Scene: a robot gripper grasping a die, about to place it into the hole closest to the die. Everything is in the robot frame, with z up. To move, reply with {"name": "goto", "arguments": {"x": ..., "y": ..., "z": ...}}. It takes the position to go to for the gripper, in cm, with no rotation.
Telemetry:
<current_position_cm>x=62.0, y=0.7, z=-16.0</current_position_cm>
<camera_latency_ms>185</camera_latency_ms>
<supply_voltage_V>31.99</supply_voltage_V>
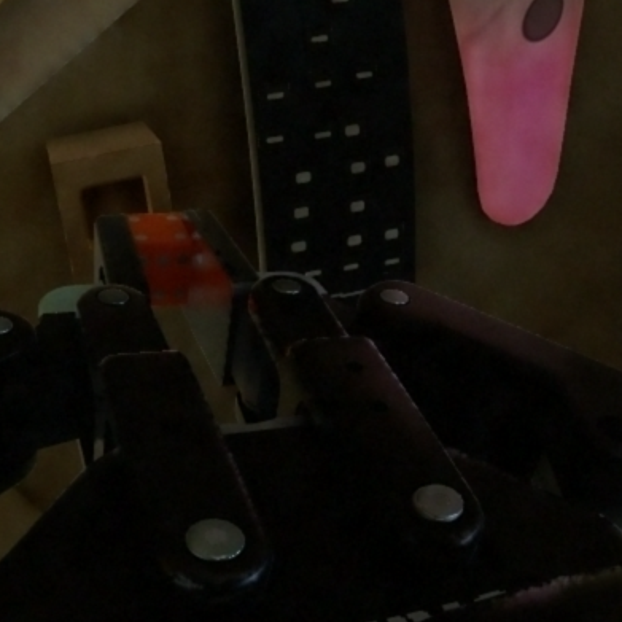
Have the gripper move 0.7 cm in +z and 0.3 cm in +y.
{"name": "goto", "arguments": {"x": 62.0, "y": 1.0, "z": -15.3}}
